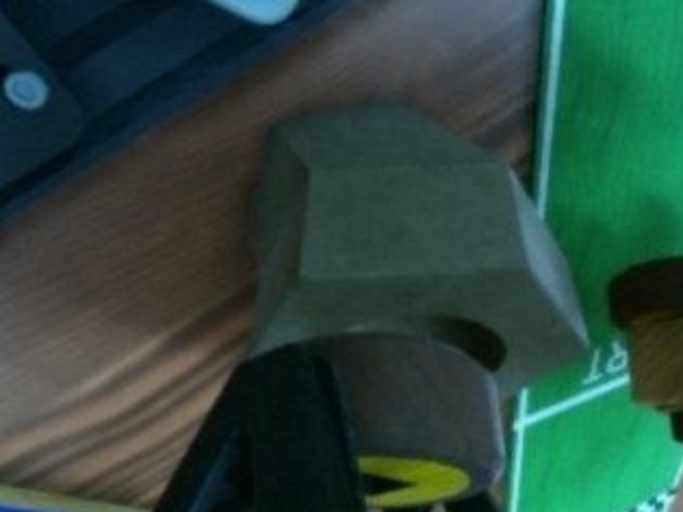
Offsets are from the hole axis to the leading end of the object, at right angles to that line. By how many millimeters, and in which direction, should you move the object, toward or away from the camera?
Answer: 33.9 mm away from the camera

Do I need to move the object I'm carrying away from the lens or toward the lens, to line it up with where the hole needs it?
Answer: I need to move it away from the lens.

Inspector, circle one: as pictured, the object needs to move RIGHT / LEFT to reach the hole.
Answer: Right

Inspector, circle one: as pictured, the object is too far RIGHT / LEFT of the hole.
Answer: Left

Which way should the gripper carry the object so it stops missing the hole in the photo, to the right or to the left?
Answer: It should carry it to the right.
